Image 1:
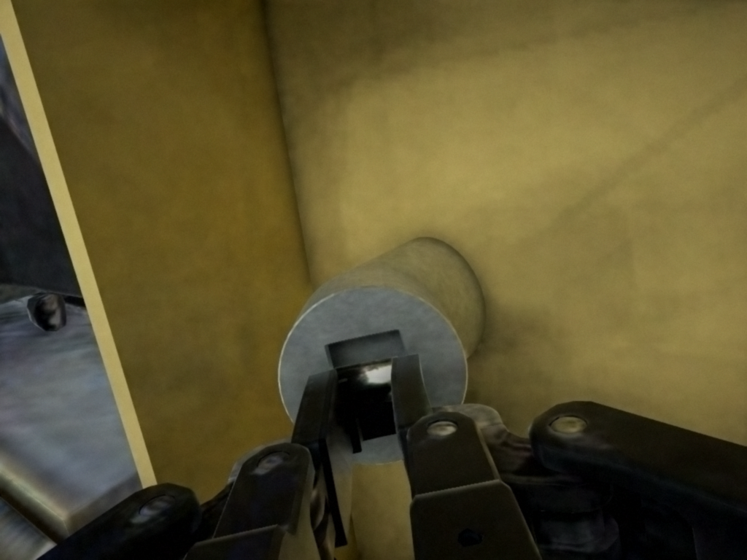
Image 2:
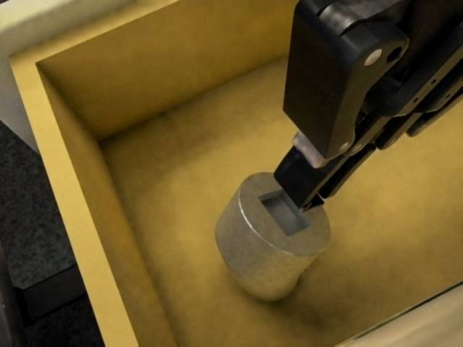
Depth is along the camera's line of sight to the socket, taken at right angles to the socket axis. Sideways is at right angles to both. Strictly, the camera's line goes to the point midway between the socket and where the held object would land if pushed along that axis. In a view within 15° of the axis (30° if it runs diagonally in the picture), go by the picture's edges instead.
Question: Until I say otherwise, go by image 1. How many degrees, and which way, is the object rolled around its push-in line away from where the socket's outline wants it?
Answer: 2° clockwise.
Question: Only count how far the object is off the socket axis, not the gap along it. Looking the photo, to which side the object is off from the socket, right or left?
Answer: Right
